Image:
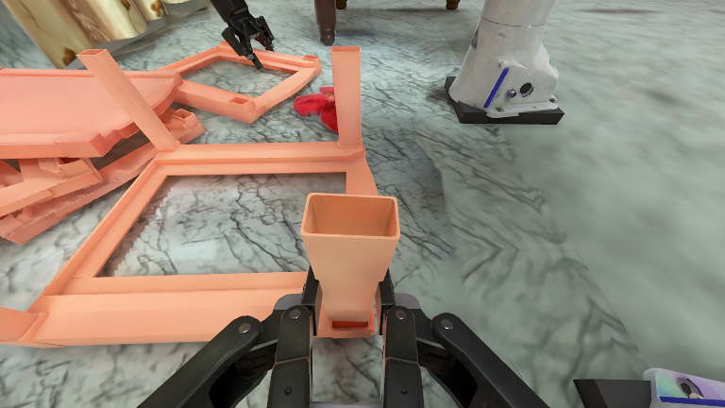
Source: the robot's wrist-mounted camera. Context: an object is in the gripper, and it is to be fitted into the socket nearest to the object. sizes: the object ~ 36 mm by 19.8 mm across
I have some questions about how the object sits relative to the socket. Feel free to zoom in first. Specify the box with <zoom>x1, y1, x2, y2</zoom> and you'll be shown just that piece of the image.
<zoom>300, 220, 430, 350</zoom>
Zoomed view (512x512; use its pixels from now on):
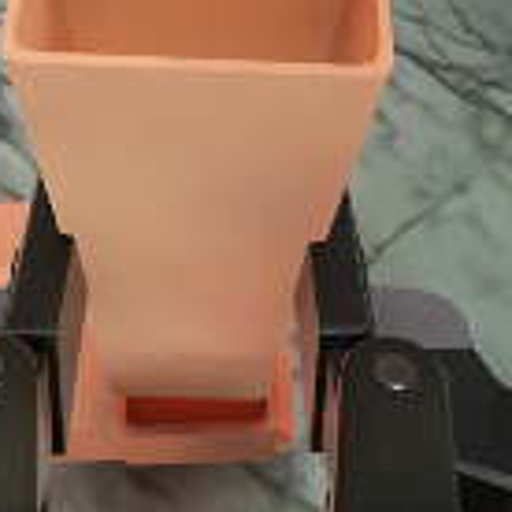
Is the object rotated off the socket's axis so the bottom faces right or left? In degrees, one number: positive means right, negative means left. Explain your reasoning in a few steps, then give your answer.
Bottom at (191, 351)
50 mm back along its center line: (192, 291)
If it were straight, that would be at (178, 284)
The difference has a component of 14.4 px right
At about 5.18 px/mm, that's 14.4 / 5.18 = 2.8 mm
Its tail end leans asin(2.8 / 50) = 3° that way, so its bottom points left
=> -3
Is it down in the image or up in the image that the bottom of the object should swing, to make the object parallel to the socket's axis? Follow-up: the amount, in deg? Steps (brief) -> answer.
Bottom at (191, 351)
50 mm back along its center line: (192, 291)
If it were straight, that would be at (178, 284)
The difference has a component of 7.2 px down in the image
At about 5.33 px/mm, that's 7.2 / 5.33 = 1.4 mm
Its tail end leans asin(1.4 / 50) = 2° that way, so its bottom points up in the image
=> 2° down
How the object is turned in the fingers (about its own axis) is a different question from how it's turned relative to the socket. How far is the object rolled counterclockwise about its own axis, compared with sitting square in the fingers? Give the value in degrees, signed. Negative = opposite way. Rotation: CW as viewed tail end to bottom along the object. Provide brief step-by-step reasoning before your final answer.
Across its bottom, its midline runs from (115, 348) to (266, 353)
Square in the fingers, that would run from (114, 351) to (266, 351)
So it's rolled about 2° clockwise
=> -2
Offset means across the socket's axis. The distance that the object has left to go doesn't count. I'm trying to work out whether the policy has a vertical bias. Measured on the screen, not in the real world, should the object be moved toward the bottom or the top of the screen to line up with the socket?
Bottom
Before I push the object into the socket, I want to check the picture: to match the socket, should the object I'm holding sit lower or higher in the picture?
lower
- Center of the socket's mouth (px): (192, 377)
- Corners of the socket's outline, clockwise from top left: (117, 334), (268, 329), (272, 423), (112, 428)
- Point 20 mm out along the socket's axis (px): (188, 356)
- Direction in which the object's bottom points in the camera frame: [-0.05, 0.60, 0.80]
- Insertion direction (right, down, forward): [0.00, 0.62, 0.78]
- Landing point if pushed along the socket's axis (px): (191, 355)
